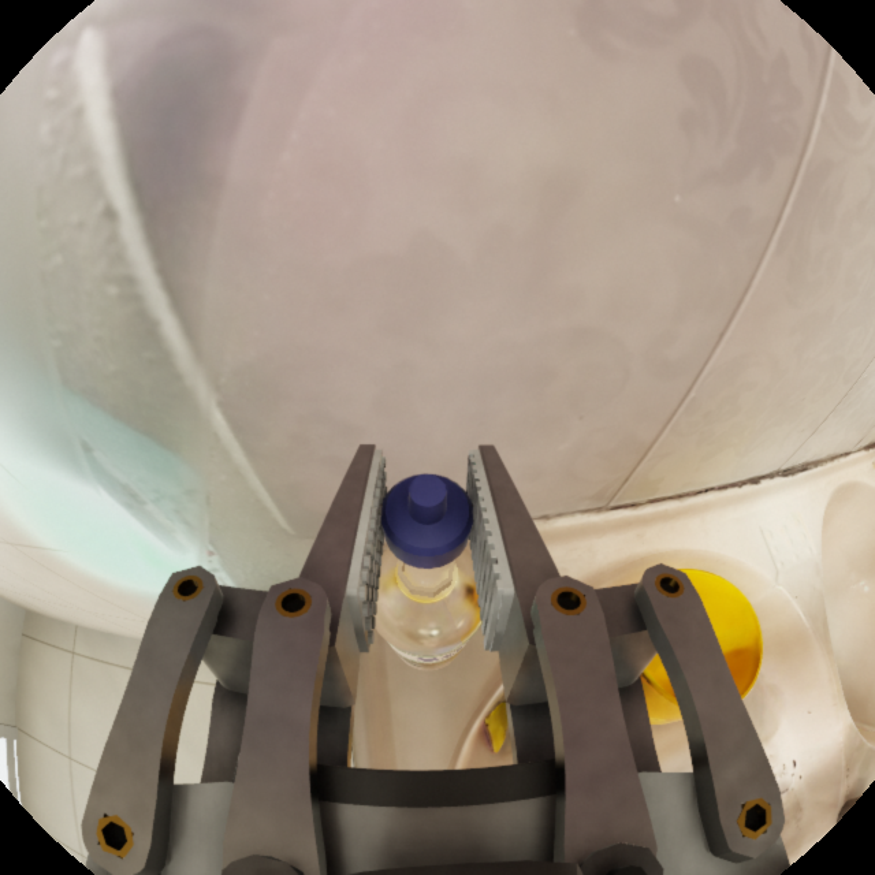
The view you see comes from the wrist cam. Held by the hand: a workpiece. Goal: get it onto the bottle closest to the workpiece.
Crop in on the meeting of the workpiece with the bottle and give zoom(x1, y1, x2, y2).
zoom(320, 460, 500, 640)
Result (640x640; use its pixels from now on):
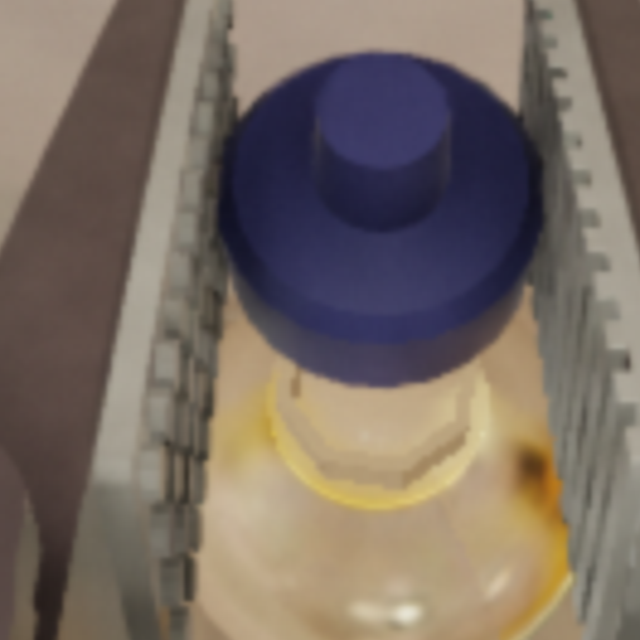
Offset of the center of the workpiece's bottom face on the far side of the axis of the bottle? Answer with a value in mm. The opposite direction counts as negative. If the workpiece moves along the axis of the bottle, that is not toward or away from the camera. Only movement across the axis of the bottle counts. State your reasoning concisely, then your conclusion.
Leading end at (379, 244), bottle at (378, 375)
Gap along the axis ≈ 22.8 mm
Pushed straight on, it lands at (380, 340)
Its miss has a component of 35.6 px away from the camera
Scale that way ≈ 9.71 px/mm
Offset = 35.6 / 9.71 = 3.7 mm
=> 3.7
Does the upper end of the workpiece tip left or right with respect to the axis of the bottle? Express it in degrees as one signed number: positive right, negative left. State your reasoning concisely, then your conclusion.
Leading end at (379, 244)
20 mm back along its center line: (381, 123)
If it were straight, that would be at (378, 124)
The difference has a component of 3.5 px right
At about 14.57 px/mm, that's 3.5 / 14.57 = 0.2 mm
Its upper end leans asin(0.2 / 20) = 1° that way, so its leading end points left
=> 1
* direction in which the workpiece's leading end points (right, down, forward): [-0.03, 0.62, 0.79]
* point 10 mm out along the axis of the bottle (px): (377, 339)
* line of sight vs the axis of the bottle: 19 degrees
